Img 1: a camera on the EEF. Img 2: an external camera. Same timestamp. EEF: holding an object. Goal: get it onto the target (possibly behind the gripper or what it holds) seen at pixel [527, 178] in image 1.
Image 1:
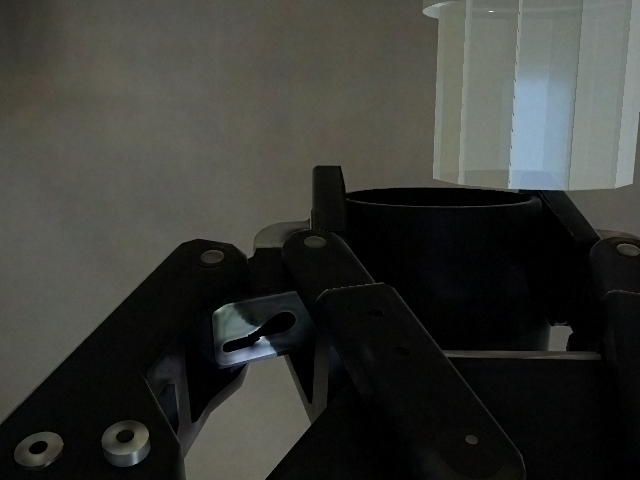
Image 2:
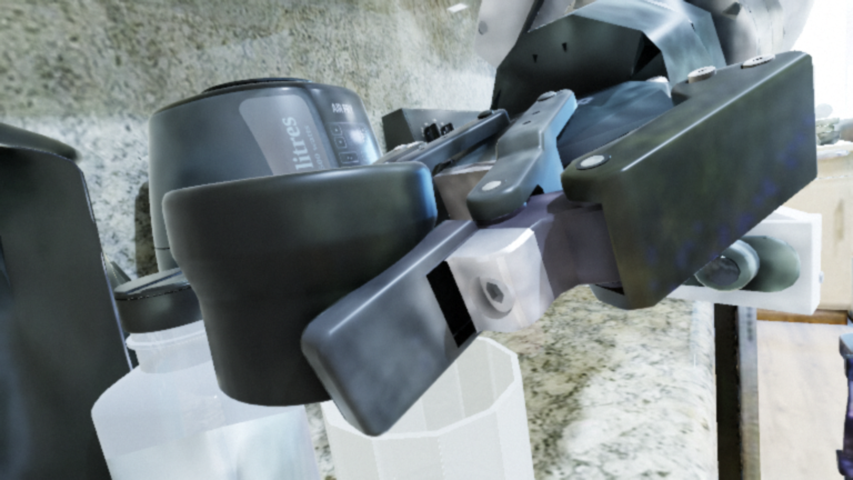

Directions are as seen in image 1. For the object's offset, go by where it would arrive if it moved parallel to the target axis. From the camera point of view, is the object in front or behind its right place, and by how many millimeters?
Behind, 4.6 mm
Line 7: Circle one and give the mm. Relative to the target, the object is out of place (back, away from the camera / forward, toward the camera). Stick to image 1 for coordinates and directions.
Back, away from the camera, 4.6 mm
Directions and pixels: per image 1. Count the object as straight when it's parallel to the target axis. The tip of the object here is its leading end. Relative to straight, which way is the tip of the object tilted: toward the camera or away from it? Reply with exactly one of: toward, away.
away
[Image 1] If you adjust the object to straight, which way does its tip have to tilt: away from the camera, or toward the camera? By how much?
Toward the camera, 1.5 degrees
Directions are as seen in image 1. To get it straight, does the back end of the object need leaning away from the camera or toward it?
Away from the camera
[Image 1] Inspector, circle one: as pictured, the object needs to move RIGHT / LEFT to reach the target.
Right
